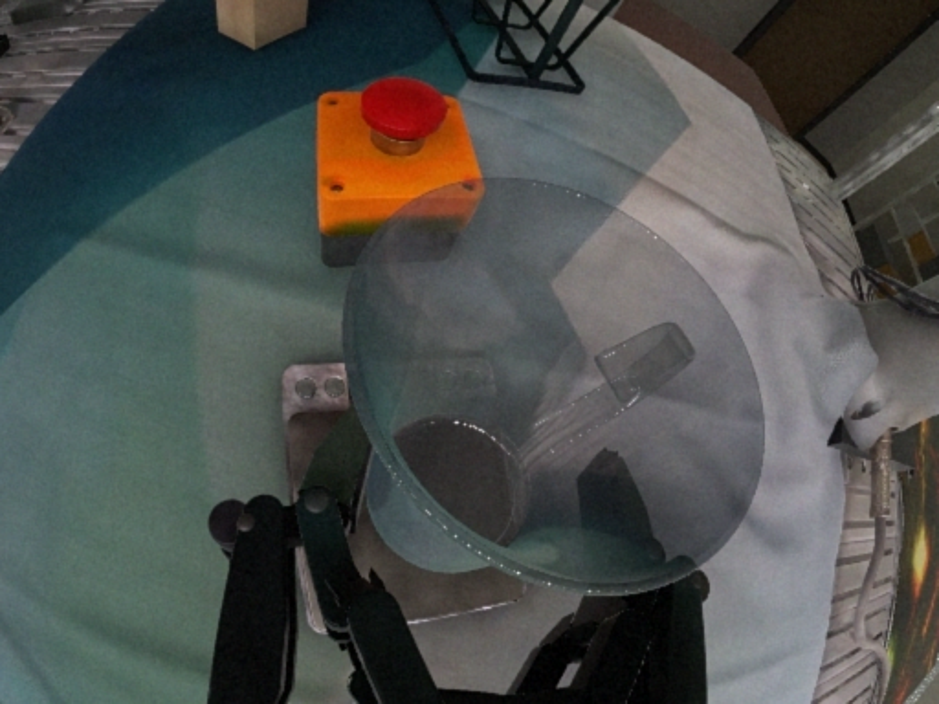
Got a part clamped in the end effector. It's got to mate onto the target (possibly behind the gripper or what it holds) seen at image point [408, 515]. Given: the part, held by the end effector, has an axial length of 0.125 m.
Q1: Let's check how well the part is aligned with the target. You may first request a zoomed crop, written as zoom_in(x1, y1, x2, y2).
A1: zoom_in(190, 154, 740, 704)
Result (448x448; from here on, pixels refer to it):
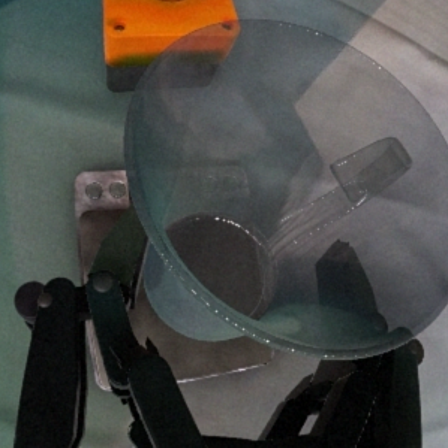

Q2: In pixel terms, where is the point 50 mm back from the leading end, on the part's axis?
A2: (237, 248)

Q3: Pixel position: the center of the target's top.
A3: (177, 294)

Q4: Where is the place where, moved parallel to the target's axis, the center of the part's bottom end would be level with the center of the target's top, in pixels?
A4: (205, 275)

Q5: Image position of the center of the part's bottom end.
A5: (210, 275)

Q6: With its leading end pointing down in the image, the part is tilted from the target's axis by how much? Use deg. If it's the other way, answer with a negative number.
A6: 13

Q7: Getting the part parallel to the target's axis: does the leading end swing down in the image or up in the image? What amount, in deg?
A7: up, 13 degrees

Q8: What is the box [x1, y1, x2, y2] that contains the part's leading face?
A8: [143, 215, 272, 341]

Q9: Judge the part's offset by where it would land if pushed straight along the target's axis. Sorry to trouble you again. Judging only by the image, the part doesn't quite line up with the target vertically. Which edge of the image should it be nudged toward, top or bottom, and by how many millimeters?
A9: Bottom, 11.0 mm
